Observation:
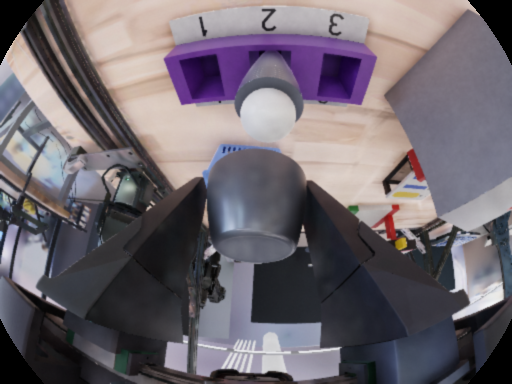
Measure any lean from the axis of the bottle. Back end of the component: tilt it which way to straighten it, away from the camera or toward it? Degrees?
Away from the camera, 11°

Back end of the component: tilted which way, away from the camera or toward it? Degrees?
Toward the camera, 11°

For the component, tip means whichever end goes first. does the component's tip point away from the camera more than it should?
yes

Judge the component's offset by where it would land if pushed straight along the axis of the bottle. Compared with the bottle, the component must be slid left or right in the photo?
Right

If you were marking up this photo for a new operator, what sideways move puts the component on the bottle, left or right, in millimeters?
Right, 4.1 mm
